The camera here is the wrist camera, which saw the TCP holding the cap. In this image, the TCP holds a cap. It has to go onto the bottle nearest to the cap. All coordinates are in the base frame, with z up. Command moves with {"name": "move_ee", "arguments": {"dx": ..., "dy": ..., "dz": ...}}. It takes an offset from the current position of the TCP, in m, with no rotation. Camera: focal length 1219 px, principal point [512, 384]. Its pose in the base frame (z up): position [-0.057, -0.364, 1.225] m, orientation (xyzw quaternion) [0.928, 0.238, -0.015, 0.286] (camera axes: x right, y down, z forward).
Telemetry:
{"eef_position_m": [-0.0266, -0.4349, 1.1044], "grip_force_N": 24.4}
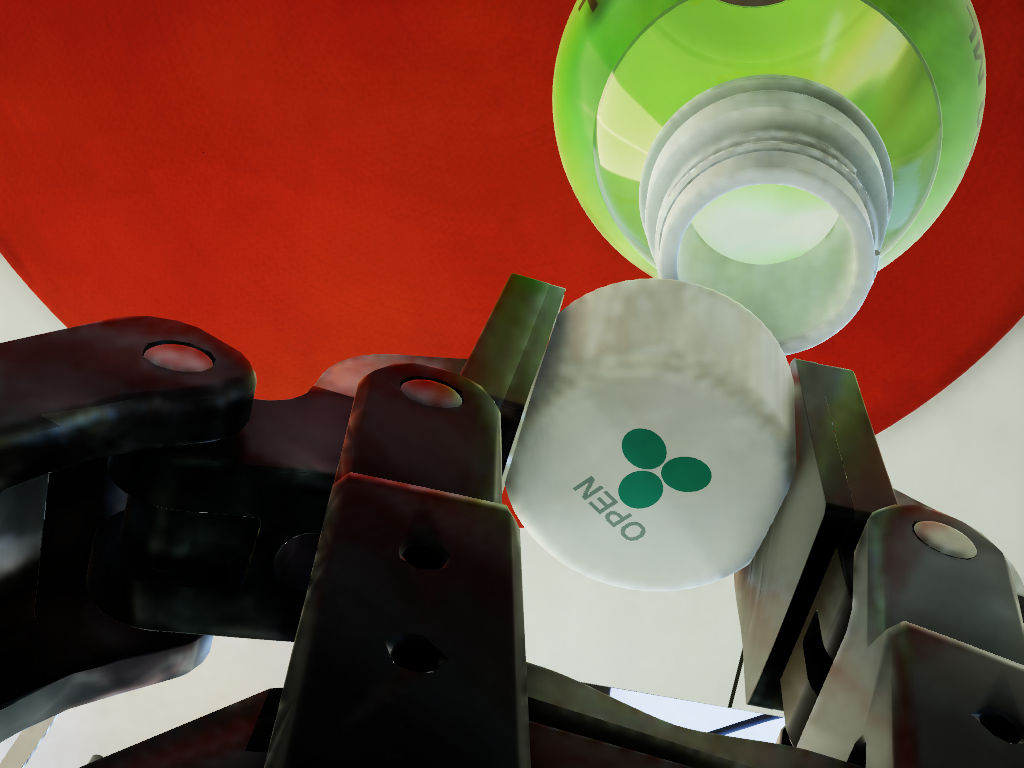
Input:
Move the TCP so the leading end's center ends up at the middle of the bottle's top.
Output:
{"name": "move_ee", "arguments": {"dx": 0.0058, "dy": 0.0132, "dz": -0.0149}}
